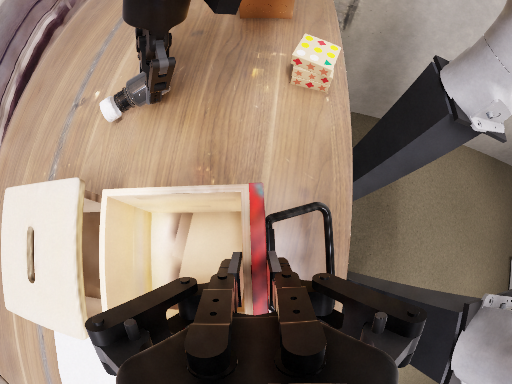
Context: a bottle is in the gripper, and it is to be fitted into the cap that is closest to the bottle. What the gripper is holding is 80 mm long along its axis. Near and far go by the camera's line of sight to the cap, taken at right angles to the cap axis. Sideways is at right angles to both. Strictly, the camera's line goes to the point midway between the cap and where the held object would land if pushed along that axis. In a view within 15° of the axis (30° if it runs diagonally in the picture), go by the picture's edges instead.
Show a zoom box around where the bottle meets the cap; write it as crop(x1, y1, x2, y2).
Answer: crop(60, 60, 160, 160)
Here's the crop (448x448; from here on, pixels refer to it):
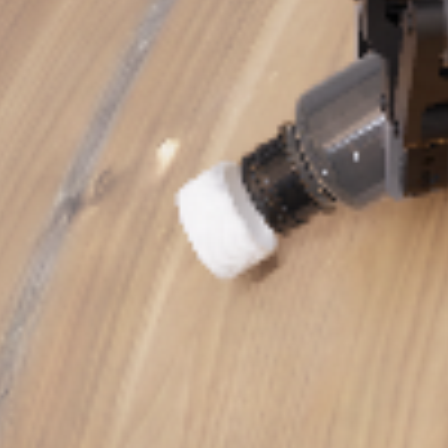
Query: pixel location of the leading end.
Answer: (264, 196)
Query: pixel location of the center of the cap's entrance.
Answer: (249, 206)
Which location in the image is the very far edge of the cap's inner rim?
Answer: (260, 199)
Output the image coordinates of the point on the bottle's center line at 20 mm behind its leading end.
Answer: (312, 165)
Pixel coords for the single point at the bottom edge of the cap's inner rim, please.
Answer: (272, 248)
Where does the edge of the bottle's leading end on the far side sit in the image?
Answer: (276, 189)
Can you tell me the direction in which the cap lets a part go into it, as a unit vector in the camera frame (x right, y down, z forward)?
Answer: [-0.89, 0.45, -0.10]
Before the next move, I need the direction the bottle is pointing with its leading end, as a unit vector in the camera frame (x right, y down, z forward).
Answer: [-0.89, 0.45, -0.03]
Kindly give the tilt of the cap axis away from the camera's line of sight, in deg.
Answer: 74.6
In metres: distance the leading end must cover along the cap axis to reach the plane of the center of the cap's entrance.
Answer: 0.0055 m
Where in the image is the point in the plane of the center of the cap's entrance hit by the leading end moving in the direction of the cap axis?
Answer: (250, 204)
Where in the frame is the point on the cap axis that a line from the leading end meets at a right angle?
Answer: (263, 197)
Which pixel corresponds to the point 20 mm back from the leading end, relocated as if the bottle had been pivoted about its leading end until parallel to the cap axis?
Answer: (314, 166)
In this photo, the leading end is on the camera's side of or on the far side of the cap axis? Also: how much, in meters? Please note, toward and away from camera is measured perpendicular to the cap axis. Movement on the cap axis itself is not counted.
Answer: Hard to tell from this view: probably between 0.0180 m to the camera's side and 0.0060 m to the far side. A closer look or another angle would help.
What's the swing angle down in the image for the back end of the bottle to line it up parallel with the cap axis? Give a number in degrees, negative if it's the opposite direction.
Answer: 2.3
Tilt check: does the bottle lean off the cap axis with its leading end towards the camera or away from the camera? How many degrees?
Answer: 3.4° away
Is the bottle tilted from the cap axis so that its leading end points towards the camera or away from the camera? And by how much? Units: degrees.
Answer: 3.4° away
